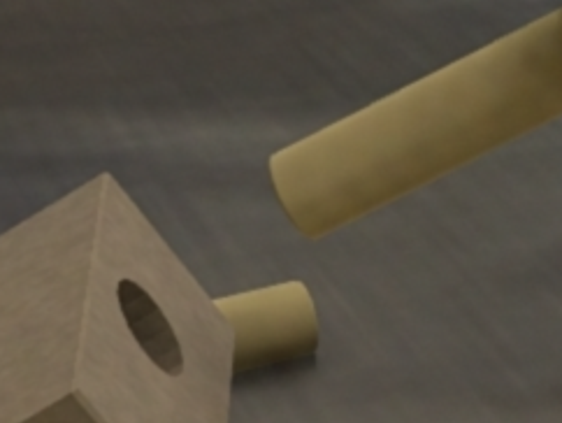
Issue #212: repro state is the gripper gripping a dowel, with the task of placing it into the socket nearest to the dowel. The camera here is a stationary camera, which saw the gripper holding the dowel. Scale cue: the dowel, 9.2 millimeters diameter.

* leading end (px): (291, 198)
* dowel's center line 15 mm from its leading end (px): (424, 131)
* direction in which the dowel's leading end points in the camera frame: [-0.88, 0.43, 0.19]
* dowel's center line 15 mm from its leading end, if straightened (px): (419, 122)
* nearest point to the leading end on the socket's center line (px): (327, 222)
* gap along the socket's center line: 2.1 cm
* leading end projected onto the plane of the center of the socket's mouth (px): (111, 306)
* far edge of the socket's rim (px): (166, 317)
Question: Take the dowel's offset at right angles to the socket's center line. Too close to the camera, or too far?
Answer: Too close.
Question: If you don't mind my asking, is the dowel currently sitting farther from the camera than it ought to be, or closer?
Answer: closer
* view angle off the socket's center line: 71°
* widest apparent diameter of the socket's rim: 112 px
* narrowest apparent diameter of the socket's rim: 37 px
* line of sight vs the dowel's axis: 73°
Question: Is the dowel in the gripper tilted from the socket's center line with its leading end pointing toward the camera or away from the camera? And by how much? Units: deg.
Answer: 0°
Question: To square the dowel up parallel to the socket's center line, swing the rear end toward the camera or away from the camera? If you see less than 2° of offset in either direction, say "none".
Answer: none
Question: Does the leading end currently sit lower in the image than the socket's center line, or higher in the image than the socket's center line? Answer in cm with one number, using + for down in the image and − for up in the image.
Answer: -0.4
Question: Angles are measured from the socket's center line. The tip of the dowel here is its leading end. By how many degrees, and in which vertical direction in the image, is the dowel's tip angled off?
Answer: 4° up
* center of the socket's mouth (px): (150, 327)
